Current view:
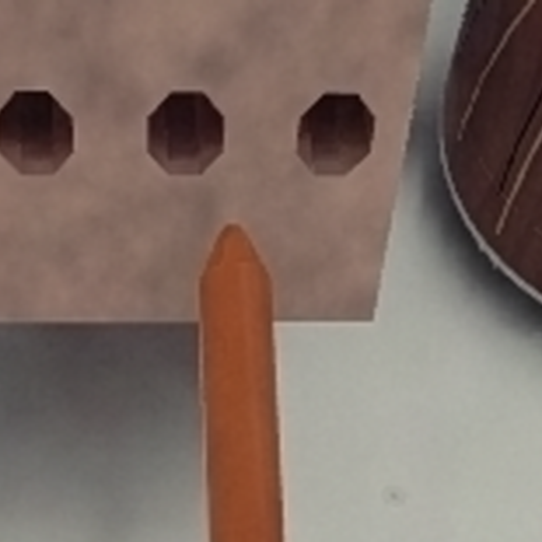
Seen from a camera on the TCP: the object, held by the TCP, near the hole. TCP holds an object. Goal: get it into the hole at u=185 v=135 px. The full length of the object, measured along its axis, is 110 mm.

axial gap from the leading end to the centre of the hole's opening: 23.9 mm
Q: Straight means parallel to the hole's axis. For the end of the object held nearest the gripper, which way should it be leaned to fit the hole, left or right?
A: right
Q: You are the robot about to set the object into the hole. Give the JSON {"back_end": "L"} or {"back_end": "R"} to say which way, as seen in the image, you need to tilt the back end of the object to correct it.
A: {"back_end": "R"}
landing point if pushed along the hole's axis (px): (218, 75)
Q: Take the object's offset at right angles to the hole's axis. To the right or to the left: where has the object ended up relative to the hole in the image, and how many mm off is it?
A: To the right, 3.7 mm
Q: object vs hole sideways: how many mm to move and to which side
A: 3.7 mm, left
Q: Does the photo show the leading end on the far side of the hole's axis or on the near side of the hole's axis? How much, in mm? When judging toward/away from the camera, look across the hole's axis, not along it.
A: 5.0 mm to the near side
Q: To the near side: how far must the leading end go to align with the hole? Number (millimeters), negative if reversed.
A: -5.0
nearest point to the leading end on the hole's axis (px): (196, 293)
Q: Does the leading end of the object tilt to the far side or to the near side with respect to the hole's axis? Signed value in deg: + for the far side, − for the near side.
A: -10
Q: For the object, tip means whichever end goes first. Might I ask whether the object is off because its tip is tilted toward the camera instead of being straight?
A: Yes
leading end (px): (232, 236)
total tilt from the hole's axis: 10°
